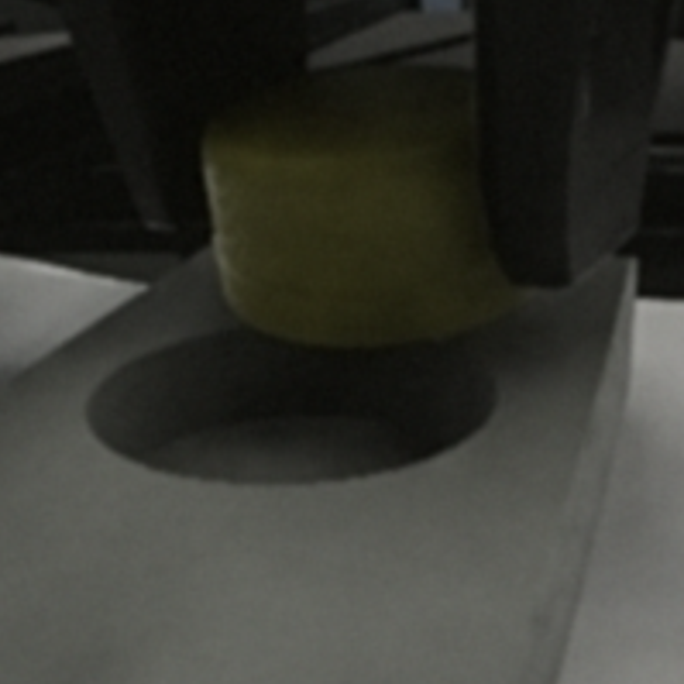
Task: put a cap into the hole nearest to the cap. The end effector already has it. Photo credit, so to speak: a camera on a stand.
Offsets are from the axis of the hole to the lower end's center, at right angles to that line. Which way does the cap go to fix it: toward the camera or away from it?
Toward the camera, 17.3 mm.
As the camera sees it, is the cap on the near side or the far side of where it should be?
the far side
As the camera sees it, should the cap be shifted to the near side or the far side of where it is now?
the near side
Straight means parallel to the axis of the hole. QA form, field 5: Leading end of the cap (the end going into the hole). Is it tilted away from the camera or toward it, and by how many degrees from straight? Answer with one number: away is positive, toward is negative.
8°
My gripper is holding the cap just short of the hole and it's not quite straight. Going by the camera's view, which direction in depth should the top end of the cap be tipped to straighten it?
Away from the camera
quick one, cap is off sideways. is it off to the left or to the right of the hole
to the right
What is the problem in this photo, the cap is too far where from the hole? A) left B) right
B
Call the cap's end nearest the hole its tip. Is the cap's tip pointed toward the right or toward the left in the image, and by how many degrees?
Toward the right, 5°
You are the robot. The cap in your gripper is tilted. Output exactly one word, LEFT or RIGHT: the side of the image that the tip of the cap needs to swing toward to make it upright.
LEFT
